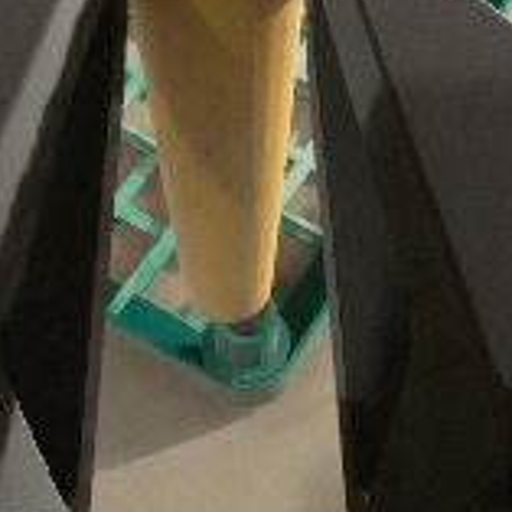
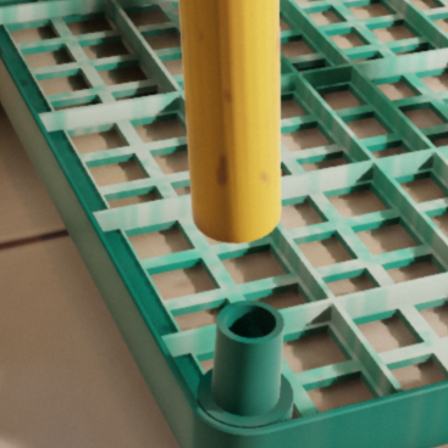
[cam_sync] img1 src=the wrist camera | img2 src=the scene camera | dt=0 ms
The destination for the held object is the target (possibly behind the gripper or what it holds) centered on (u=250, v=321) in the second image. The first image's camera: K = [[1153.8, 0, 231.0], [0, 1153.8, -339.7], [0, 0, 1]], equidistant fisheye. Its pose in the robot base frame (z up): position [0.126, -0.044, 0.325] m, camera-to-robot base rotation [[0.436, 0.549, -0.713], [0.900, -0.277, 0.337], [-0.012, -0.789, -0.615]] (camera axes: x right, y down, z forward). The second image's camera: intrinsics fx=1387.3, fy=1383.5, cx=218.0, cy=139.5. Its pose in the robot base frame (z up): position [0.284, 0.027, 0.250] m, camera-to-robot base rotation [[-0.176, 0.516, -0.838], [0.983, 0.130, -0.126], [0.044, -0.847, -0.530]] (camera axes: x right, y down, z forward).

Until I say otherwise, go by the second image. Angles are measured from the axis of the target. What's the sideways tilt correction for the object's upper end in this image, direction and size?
Right, 4.1°
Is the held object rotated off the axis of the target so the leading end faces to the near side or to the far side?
Far side
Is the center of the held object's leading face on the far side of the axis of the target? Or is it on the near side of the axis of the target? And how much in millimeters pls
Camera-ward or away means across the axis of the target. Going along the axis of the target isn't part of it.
Far side, 0.1 mm
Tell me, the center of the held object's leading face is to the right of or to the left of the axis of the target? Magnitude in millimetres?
Left, 4.8 mm
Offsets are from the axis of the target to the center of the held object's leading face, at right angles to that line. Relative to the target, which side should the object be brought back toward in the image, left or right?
Right
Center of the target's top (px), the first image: (245, 314)
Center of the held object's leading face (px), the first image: (227, 281)
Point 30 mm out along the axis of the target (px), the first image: (245, 271)
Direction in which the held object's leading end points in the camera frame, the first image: [0.01, 0.69, 0.72]
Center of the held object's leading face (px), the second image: (236, 212)
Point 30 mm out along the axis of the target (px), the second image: (258, 215)
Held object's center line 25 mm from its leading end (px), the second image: (233, 123)
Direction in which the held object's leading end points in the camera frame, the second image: [0.03, 0.78, 0.63]
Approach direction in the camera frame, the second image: [-0.04, 0.85, 0.53]
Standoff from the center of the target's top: 30.1 mm
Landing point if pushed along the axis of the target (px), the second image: (229, 319)
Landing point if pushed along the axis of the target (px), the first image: (229, 324)
